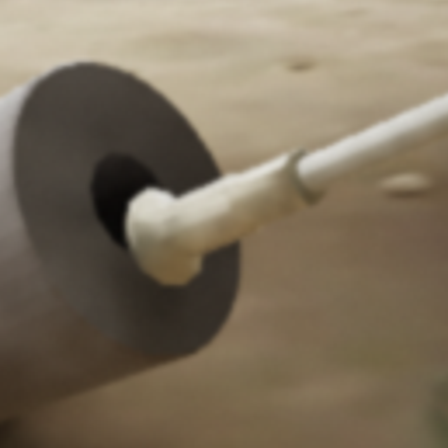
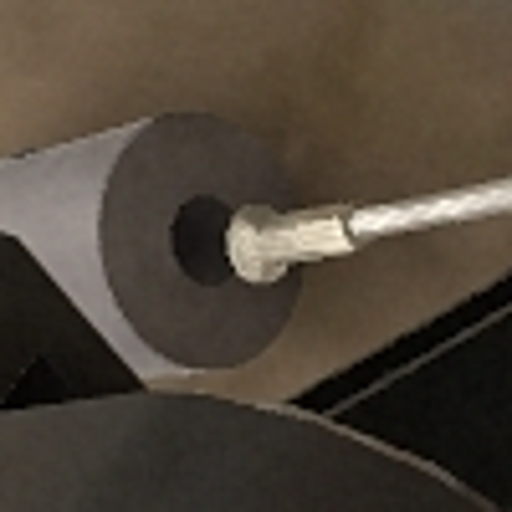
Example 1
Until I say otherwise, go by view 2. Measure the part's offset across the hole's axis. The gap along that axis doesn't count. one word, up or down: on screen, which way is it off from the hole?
down
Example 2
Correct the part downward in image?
No
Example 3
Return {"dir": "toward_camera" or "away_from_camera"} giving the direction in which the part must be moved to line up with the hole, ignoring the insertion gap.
{"dir": "toward_camera"}
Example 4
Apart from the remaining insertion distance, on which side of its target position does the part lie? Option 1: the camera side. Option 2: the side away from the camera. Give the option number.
2
